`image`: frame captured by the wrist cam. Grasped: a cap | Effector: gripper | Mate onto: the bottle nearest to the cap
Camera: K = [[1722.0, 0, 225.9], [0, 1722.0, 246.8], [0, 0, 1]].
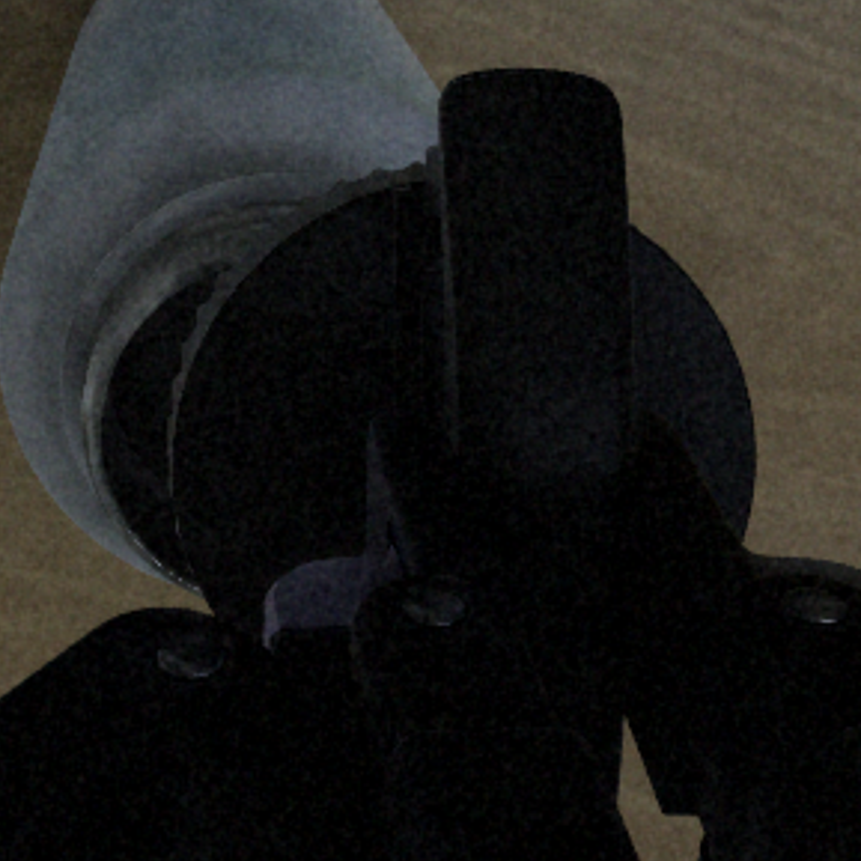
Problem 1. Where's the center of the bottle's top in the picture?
(286, 437)

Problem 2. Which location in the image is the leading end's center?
(439, 429)

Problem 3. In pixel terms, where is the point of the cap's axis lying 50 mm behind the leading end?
(514, 540)

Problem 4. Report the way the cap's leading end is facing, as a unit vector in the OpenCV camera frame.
[-0.03, -0.11, 0.99]

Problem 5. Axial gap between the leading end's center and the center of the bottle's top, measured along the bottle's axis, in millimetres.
23.8 mm

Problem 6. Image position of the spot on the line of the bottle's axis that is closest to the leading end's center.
(297, 511)

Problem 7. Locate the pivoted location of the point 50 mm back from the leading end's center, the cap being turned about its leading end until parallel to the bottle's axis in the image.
(510, 627)

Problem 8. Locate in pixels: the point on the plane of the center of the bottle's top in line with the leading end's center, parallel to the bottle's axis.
(415, 362)

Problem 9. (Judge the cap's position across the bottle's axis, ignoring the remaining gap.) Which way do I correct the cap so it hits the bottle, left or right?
left

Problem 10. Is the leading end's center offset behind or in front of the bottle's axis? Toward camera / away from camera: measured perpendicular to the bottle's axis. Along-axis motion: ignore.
In front

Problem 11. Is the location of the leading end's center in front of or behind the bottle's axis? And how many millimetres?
In front, 6.6 mm

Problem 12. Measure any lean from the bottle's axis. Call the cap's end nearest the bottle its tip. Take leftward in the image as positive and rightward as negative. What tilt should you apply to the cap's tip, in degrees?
-3°

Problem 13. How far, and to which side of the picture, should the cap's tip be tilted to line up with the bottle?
3° to the right

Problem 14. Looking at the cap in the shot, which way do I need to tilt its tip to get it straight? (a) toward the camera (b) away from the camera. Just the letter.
a
